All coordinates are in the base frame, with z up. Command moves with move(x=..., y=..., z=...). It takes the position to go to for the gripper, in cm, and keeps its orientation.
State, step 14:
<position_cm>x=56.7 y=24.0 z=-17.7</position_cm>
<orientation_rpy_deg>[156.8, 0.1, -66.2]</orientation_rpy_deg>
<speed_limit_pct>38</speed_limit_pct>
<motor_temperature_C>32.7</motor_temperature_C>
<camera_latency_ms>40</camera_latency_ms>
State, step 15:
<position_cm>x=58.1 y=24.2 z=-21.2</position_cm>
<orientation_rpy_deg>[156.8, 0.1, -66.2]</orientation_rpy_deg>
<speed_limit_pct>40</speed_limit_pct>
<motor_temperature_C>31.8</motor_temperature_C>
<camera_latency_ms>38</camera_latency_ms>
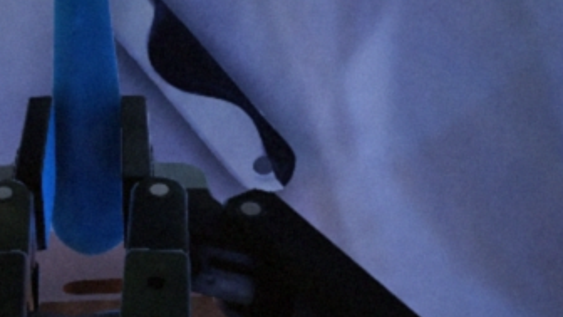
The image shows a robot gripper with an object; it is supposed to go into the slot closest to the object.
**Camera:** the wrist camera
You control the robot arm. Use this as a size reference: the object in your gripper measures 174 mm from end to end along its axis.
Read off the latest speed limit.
40%
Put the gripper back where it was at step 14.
move(x=56.7, y=24.0, z=-17.7)
